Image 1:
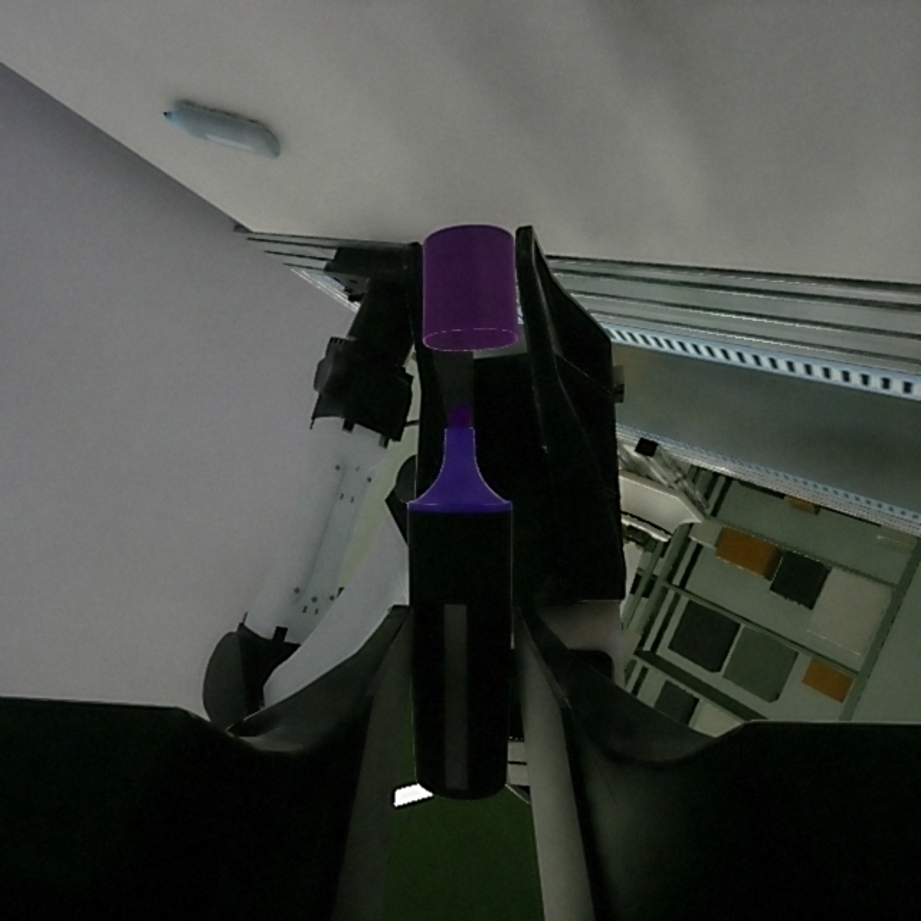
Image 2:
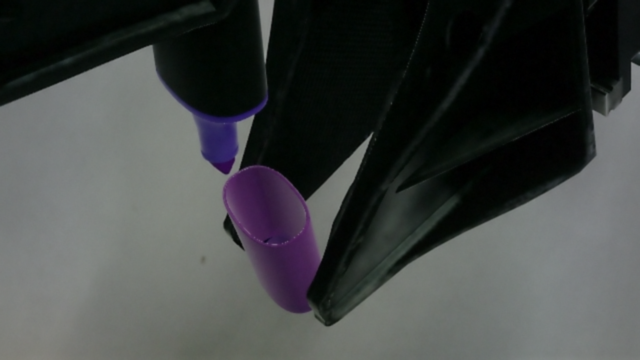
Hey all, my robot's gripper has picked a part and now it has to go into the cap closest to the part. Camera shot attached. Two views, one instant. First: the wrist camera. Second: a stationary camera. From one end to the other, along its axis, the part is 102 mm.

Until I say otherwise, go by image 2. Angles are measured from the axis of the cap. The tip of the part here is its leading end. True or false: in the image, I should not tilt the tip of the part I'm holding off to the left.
True
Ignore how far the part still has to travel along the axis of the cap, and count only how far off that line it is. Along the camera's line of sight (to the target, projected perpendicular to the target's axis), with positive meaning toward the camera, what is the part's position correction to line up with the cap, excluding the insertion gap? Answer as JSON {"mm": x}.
{"mm": -4.3}
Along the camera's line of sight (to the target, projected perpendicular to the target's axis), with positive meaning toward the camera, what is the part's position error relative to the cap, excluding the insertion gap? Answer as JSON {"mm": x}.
{"mm": 4.3}
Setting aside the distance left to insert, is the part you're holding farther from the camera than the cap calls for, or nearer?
Nearer
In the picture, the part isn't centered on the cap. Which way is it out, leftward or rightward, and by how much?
Leftward, 6.3 mm
